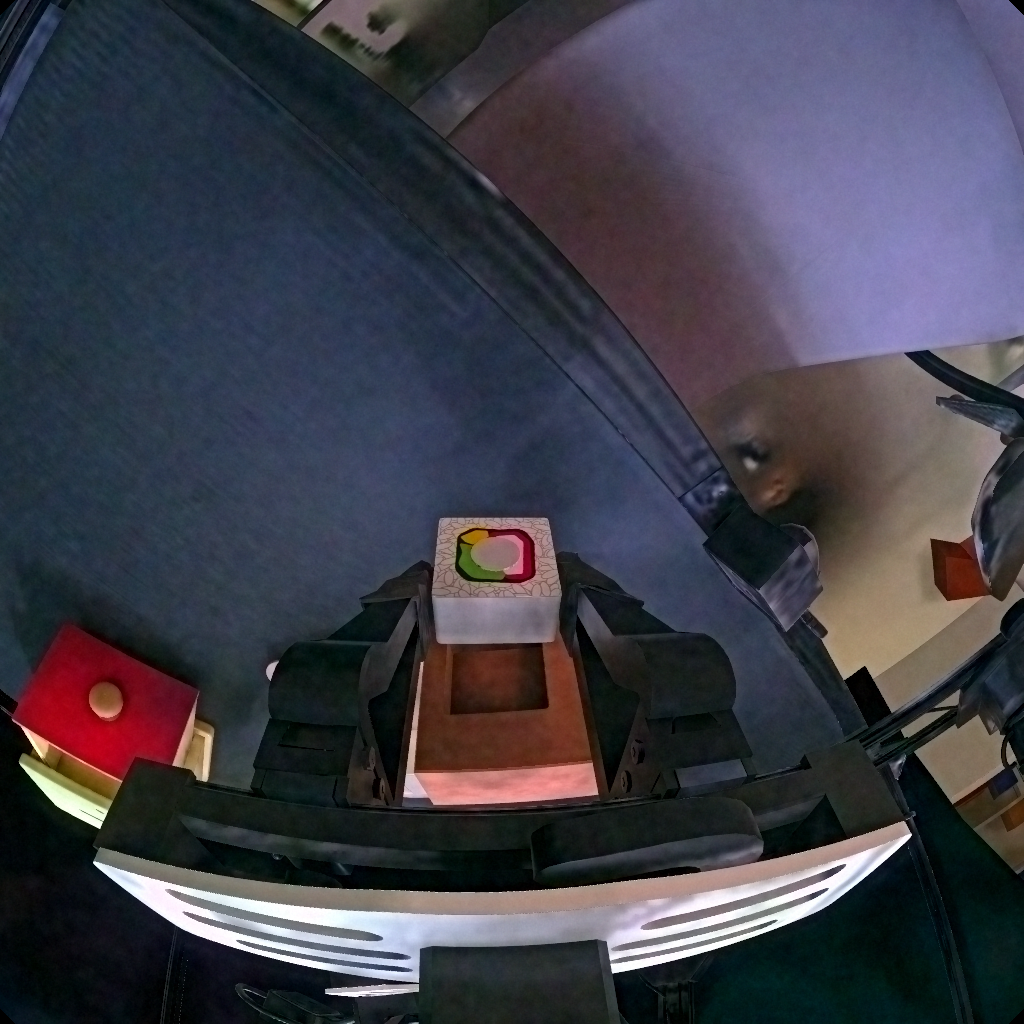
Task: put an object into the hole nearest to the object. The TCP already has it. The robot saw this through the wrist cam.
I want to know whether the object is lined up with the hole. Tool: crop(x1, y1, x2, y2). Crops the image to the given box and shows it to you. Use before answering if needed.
crop(350, 530, 620, 800)
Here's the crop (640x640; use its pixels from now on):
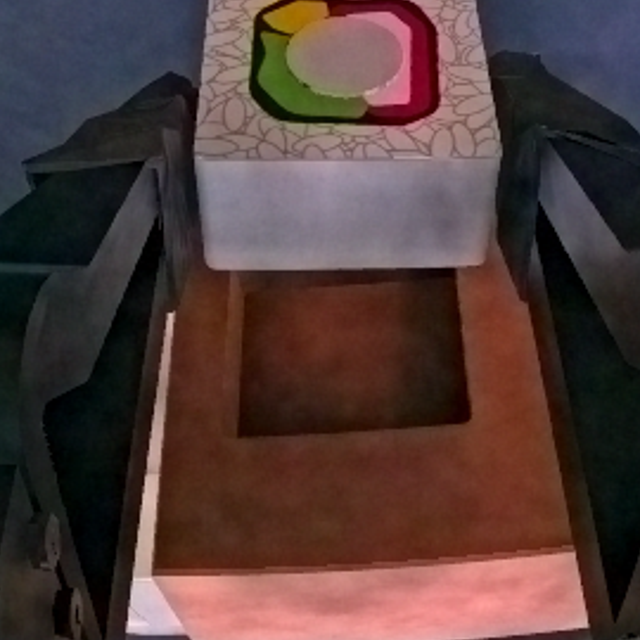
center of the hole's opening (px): (343, 330)
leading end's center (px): (342, 170)
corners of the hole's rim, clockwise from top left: (232, 246), (453, 230), (473, 422), (220, 438)
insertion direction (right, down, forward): [0.08, 0.80, 0.60]
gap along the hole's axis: 33.6 mm
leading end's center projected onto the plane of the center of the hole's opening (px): (363, 308)
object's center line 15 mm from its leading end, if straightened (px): (330, 94)
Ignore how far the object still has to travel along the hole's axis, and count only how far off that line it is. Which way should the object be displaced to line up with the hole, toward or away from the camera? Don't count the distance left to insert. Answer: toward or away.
toward
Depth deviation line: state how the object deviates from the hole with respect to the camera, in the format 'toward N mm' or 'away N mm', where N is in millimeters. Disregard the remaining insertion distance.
away 3.8 mm
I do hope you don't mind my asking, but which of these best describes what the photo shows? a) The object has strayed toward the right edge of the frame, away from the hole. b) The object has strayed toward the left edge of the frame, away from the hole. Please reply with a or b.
a
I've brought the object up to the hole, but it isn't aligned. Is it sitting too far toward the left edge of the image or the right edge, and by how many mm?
The right edge, 3.8 mm
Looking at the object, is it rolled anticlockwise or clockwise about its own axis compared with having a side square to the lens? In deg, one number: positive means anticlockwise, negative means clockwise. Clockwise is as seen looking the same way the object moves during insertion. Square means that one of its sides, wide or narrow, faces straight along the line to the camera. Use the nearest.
2
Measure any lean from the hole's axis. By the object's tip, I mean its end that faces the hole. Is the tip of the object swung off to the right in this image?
No.
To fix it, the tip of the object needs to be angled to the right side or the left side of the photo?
It needs to be angled to the right side.
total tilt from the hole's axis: 7°
